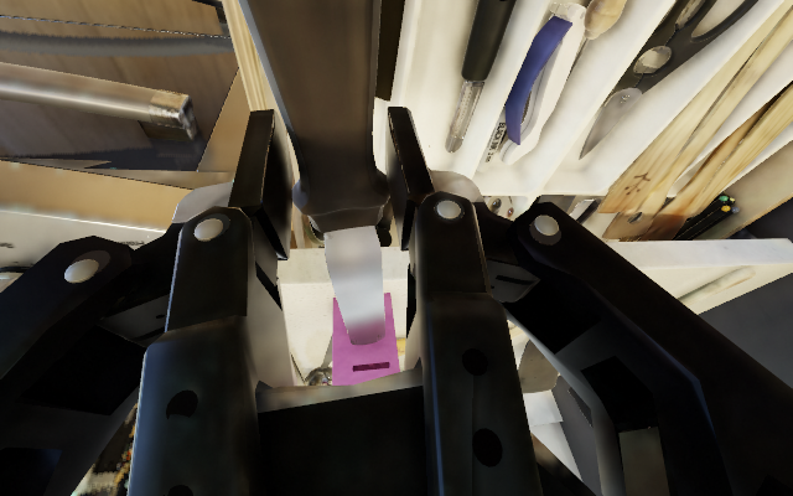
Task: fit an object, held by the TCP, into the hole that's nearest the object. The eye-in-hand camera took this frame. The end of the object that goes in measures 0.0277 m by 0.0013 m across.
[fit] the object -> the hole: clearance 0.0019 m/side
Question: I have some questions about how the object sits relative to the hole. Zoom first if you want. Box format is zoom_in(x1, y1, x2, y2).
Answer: zoom_in(290, 280, 420, 410)
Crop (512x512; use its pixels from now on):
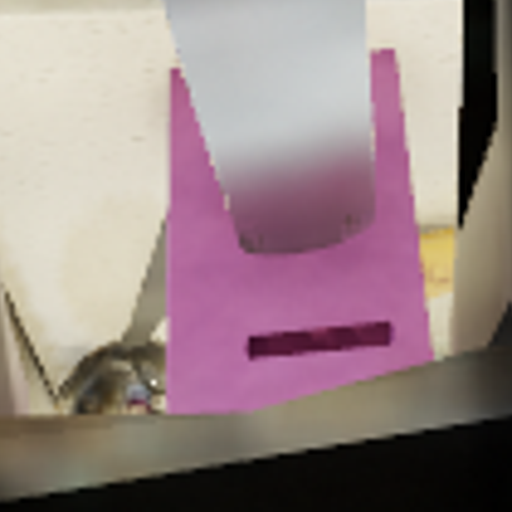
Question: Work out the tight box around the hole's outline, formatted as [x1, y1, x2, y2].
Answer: [245, 320, 394, 359]
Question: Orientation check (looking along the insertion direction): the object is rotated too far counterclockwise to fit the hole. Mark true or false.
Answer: True
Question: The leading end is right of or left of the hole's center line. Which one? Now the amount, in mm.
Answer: left, 1.1 mm
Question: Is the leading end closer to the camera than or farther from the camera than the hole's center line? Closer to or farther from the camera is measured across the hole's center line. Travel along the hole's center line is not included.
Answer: farther
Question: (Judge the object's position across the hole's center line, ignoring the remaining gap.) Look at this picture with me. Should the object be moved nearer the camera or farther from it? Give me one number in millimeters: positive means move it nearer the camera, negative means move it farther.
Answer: +13.0 mm
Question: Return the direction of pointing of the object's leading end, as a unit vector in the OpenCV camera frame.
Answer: [-0.03, 0.59, 0.81]
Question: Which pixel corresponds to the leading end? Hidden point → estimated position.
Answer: (309, 249)
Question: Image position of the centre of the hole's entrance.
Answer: (320, 339)
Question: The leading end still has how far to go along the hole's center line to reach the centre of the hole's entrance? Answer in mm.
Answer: Unclear from nearly end-on: about 0 to 28 mm. A side view would help.
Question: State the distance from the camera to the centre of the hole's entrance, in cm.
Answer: 27.0 cm
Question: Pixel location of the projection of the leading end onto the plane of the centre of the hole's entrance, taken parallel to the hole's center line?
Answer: (311, 278)
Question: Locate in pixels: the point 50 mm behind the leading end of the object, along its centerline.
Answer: (297, 152)
